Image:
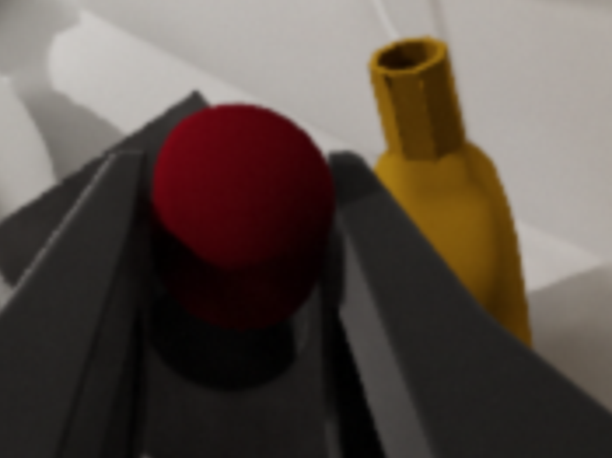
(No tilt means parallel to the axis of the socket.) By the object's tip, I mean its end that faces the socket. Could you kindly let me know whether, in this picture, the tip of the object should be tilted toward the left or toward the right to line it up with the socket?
The tip should be tilted toward the right.

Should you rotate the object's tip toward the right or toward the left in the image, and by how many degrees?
Toward the right, 4°

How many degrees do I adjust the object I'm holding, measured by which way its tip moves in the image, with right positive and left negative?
4°

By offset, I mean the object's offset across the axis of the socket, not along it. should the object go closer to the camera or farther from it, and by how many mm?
closer to the camera, 1.3 mm

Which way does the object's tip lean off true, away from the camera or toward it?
Away
